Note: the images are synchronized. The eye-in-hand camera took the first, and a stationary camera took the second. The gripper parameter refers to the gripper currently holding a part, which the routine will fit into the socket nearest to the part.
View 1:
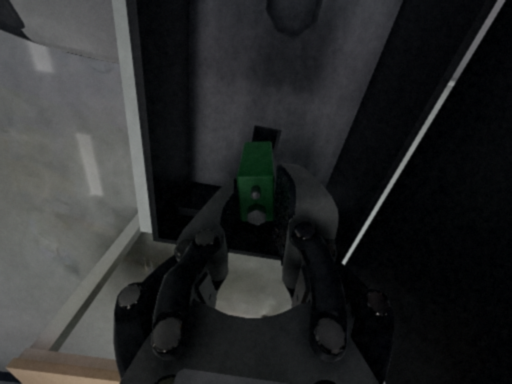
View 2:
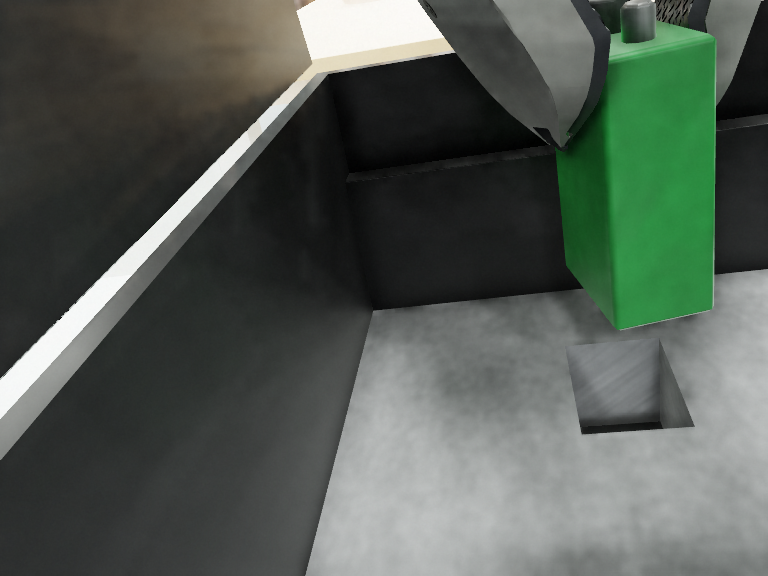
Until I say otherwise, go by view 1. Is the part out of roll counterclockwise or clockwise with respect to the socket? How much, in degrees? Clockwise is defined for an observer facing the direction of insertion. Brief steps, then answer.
Across its leading end, its midline runs from (245, 161) to (271, 160)
Matched to the socket, that would run from (245, 158) to (271, 163)
So it's rolled about 12° counterclockwise
Answer: counterclockwise, 12°
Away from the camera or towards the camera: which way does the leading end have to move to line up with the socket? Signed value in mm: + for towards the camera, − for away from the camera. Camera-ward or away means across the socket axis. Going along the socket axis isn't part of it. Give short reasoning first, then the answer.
View 1: leading end at (258, 161), socket at (264, 147)
View 2: leading end at (634, 288), socket at (623, 382)
Let g be the gap along the axis, d the offset away from view 1's camera, and s the offset to the right in view 1
s ≈ -3.7 mm
In view 1 it looks 9.8 mm out along the axis: 0.36 g + 0.93 d + 0.03 s = 9.8
In view 2 it looks 18.8 mm out along the axis: 0.81 g + 0.56 d - 0.16 s = 18.8
Solving: g = 20.6 mm, d = 2.7 mm
Answer: +2.7
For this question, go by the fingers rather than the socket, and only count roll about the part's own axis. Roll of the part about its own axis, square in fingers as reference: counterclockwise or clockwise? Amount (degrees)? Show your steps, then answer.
Across its leading end, its midline runs from (245, 161) to (271, 160)
Square in the fingers, that would run from (245, 161) to (271, 161)
So it's rolled about 2° counterclockwise
Answer: counterclockwise, 2°
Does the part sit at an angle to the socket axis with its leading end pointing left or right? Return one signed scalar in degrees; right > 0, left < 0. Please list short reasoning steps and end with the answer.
Leading end at (258, 161)
50 mm back along its center line: (256, 200)
If it were straight, that would be at (255, 200)
The difference has a component of 1.0 px right
At about 1.89 px/mm, that's 1.0 / 1.89 = 0.5 mm
Its tail end leans asin(0.5 / 50) = 1° that way, so its leading end points left
Answer: -1
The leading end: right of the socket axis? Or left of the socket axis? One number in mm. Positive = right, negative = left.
-3.7
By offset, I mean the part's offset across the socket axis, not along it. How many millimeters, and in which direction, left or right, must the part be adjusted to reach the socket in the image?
3.7 mm, right
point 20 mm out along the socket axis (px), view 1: (263, 157)
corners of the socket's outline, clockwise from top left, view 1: (254, 124), (281, 130), (272, 167), (247, 163)
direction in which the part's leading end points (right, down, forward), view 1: [0.03, -0.54, 0.84]
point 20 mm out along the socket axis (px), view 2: (619, 300)
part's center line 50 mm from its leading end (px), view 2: (622, 34)
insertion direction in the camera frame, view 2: [0.18, 0.88, 0.45]
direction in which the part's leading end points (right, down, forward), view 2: [0.19, 0.87, 0.45]
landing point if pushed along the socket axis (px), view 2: (636, 372)
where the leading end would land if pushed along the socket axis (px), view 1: (259, 150)
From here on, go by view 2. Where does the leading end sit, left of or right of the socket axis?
right
